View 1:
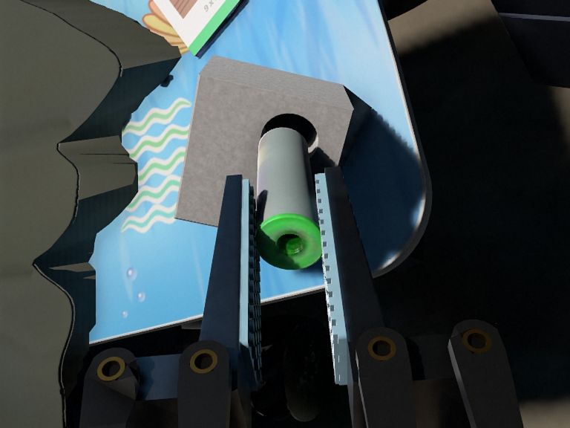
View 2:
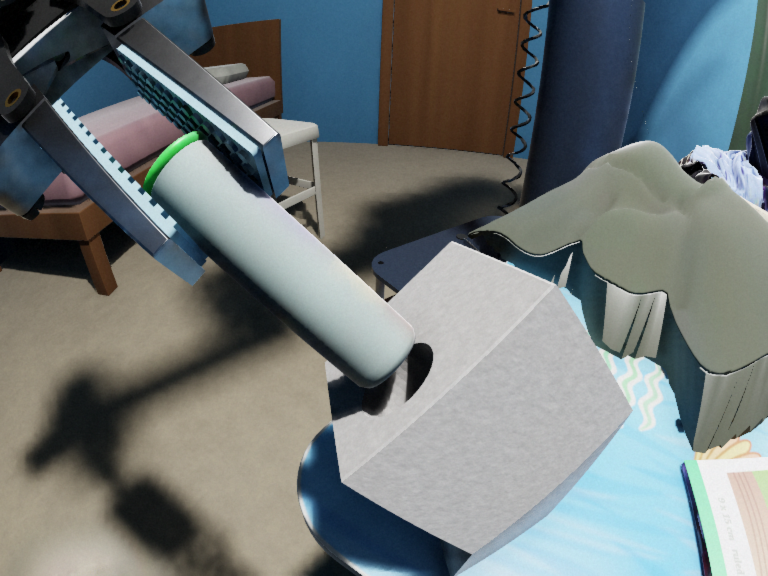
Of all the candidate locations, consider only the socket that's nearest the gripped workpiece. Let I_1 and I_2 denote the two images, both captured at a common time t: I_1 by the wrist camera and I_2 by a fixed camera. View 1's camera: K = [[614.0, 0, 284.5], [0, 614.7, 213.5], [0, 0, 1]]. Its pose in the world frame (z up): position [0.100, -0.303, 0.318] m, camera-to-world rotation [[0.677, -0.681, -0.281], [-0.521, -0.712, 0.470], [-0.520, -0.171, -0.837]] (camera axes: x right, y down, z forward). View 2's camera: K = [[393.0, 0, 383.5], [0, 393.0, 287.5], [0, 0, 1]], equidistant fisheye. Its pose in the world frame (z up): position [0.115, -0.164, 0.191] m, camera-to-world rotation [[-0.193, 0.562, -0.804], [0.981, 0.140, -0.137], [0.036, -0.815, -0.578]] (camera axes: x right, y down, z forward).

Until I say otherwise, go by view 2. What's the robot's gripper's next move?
Swing the gripped workpiece's rear end 8 degrees nearer to the camera, pivoting on its leading end. Move the gripped workpiece 2.4 mm toward the bottom of the picture and 1.9 mm nearer to the camera. Then guide it straight in.
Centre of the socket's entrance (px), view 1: (289,139)
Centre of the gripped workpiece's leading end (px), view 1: (283,146)
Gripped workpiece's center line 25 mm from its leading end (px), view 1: (284,176)
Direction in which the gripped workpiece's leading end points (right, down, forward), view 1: [-0.02, -0.51, 0.86]
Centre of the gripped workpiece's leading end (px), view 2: (390,360)
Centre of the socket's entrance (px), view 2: (396,379)
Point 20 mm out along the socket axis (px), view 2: (336,325)
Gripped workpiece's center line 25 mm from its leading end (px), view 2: (310,290)
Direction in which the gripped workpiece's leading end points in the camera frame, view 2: [0.72, 0.67, 0.18]
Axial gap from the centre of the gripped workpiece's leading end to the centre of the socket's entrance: 3.7 mm
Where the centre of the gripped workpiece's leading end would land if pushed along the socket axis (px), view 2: (400,369)
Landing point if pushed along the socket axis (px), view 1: (283,144)

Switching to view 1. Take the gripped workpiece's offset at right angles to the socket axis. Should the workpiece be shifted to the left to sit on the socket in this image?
No

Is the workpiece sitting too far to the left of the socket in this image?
Yes
